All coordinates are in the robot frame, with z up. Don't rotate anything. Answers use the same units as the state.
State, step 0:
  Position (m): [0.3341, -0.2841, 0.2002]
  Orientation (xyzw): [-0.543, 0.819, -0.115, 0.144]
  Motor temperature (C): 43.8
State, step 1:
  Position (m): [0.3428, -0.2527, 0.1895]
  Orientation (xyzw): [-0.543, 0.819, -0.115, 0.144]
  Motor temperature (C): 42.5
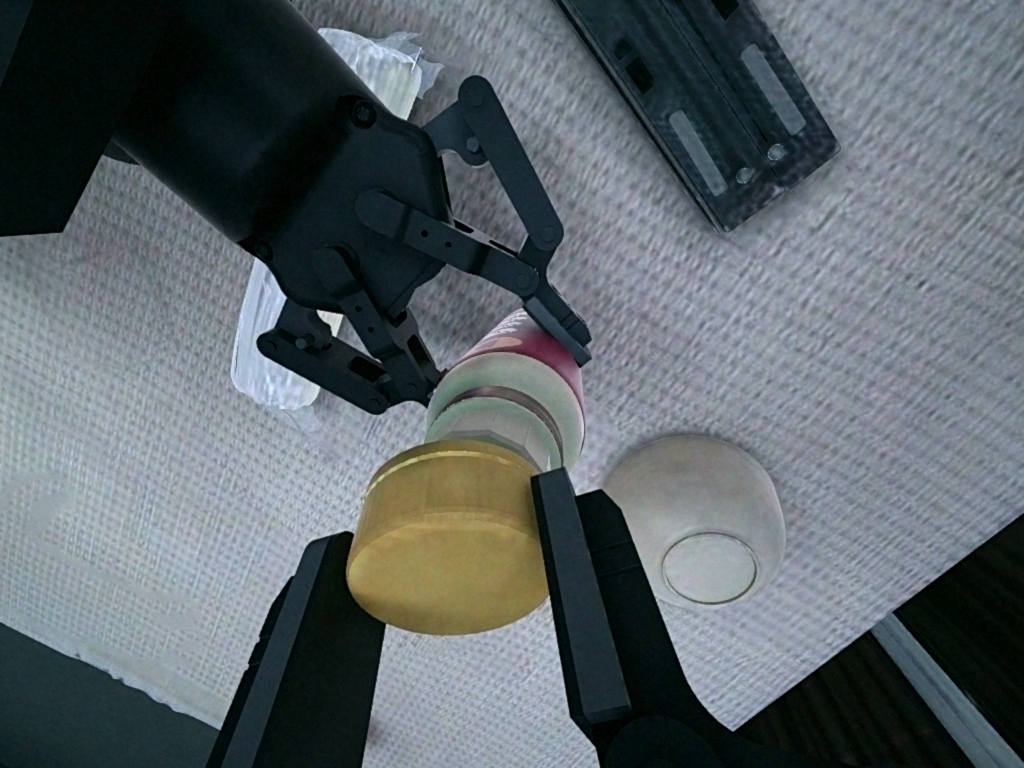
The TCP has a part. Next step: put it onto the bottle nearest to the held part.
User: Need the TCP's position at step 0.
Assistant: [0.3341, -0.2841, 0.2002]

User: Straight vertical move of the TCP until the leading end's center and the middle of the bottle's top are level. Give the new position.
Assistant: [0.3428, -0.2527, 0.1813]
